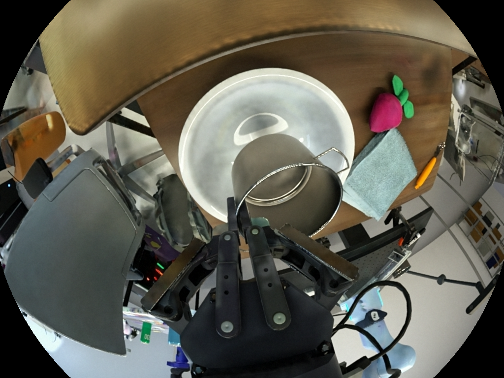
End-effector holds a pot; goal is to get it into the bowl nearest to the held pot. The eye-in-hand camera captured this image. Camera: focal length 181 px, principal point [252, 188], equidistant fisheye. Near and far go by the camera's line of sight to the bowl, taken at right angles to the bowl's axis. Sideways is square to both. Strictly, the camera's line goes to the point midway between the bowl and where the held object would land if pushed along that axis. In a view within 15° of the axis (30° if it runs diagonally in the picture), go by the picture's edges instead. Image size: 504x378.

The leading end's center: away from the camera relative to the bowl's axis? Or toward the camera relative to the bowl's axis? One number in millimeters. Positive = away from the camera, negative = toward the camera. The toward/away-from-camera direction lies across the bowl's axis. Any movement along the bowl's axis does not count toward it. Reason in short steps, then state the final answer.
Leading end at [272, 171], bowl at [273, 166]
Gap along the axis ≈ 6.4 mm
Pushed straight in, it lands at [271, 168]
Its miss has a component of 1.9 px away from the camera
Scale that way ≈ 0.76 px/mm
Offset = 1.9 / 0.76 = 2.5 mm
Answer: 2.5
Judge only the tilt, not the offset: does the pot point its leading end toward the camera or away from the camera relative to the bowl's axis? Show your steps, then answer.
If it were straight, the pot would be seen about 33° from end-on
It's seen about 36° from end-on
Its rear end leans 36 - 33 = 3° away from the camera, so its leading end points toward the camera
Answer: Toward
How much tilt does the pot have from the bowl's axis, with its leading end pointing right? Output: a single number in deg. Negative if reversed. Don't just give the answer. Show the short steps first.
Leading end at [272, 171]
50 mm back along its center line: [287, 201]
If it were straight, that would be at [282, 201]
The difference has a component of 4.7 px right
At about 1.13 px/mm, that's 4.7 / 1.13 = 4.2 mm
Its rear end leans asin(4.2 / 50) = 5° that way, so its leading end points left
Answer: -5
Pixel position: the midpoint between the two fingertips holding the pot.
[236, 204]
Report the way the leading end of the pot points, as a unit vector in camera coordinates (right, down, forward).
[-0.18, -0.60, 0.78]
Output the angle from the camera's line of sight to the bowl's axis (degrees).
31
